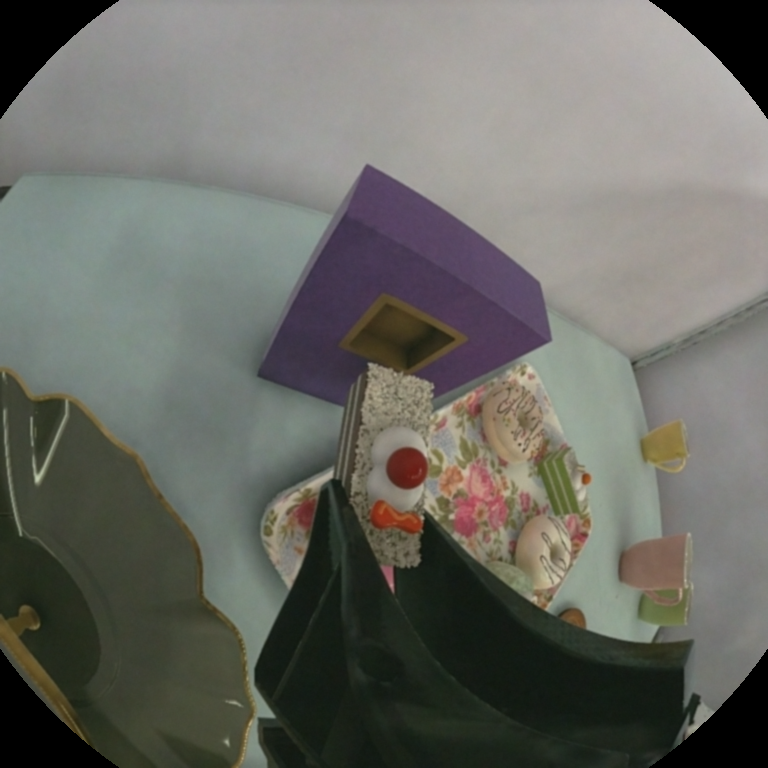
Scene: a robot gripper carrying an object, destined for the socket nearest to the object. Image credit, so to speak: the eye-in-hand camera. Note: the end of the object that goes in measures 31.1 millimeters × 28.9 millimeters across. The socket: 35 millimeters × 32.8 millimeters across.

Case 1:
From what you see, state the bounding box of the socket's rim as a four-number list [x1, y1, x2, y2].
[345, 302, 457, 370]

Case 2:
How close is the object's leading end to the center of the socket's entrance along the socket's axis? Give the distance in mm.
14.0 mm

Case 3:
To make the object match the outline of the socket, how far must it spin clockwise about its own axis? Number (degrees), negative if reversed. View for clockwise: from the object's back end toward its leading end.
7.3

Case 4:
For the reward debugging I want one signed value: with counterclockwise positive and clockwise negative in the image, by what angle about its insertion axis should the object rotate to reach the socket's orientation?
-7.3°

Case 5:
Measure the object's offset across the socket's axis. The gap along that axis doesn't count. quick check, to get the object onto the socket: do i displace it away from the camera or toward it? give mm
toward the camera, 13.9 mm

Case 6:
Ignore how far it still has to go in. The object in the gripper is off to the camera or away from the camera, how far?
Away from the camera, 13.9 mm.

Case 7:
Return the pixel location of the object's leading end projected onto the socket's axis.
(395, 370)

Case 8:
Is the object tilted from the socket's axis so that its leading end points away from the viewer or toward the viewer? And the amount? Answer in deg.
0.6° away

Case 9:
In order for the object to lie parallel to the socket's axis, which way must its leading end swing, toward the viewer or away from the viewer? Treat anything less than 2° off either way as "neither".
neither

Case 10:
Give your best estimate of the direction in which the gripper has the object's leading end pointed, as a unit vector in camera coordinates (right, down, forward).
[0.10, -0.88, 0.46]

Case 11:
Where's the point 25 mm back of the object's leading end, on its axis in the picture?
(381, 441)

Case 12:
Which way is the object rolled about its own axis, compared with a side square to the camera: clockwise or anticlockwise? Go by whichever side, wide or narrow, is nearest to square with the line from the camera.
clockwise

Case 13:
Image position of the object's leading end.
(387, 385)

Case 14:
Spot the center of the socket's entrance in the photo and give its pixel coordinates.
(399, 341)

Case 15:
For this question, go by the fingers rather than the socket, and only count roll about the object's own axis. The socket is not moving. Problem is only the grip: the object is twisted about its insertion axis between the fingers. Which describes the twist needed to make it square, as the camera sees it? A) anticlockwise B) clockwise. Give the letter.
B

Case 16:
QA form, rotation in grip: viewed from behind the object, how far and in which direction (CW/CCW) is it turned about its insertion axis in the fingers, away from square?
7.0° CCW

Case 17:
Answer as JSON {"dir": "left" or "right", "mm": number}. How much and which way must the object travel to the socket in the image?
{"dir": "right", "mm": 2.3}

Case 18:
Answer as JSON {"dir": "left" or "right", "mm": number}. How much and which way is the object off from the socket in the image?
{"dir": "left", "mm": 2.3}

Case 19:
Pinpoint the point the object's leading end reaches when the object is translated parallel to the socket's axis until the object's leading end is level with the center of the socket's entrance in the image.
(391, 357)

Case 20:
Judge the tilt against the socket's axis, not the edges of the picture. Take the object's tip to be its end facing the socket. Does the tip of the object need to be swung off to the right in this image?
Yes.

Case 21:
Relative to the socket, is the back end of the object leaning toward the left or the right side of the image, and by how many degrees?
Toward the right side, 1.7 degrees

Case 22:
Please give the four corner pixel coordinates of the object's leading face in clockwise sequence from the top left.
(369, 359), (435, 380), (401, 405), (344, 390)

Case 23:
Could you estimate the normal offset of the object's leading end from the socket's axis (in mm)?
14.1
